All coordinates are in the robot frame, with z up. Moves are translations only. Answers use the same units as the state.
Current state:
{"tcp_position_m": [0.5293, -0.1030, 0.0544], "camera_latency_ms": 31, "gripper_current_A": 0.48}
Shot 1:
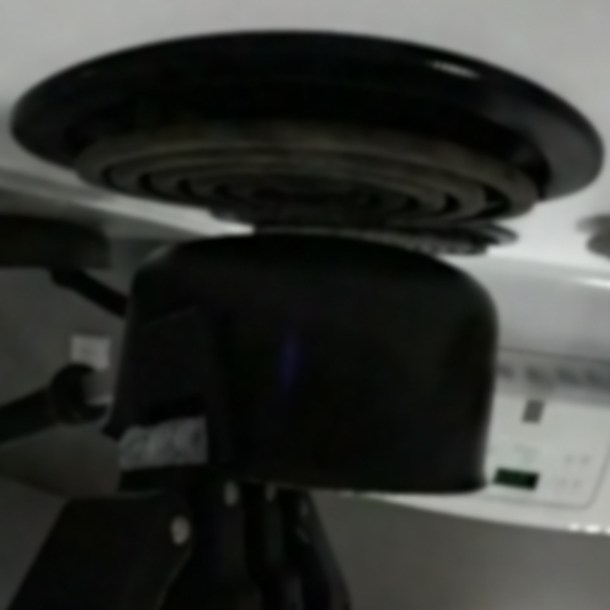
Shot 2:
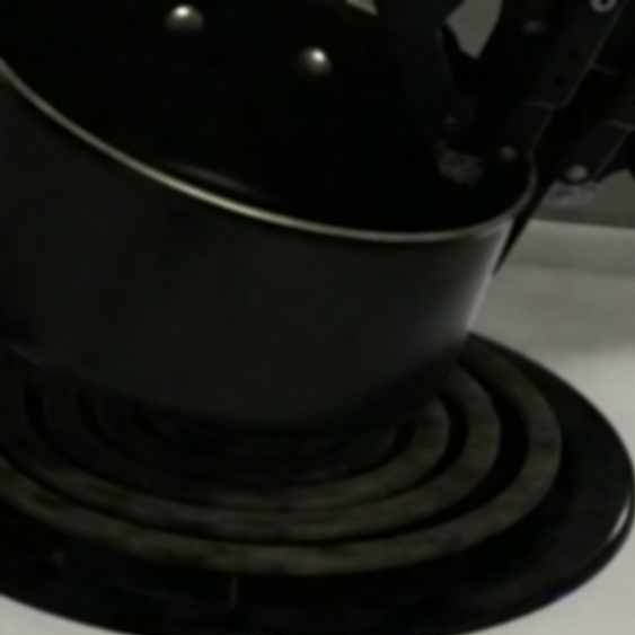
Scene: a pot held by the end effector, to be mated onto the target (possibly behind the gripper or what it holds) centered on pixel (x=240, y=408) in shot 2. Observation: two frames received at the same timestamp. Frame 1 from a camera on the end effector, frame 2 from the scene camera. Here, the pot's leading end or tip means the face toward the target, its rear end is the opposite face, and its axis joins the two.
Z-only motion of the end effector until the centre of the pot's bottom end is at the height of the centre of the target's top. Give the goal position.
[0.5293, -0.1030, 0.0260]
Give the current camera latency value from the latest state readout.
31 ms
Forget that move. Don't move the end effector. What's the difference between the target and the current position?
[0.0000, 0.0000, 0.0000]
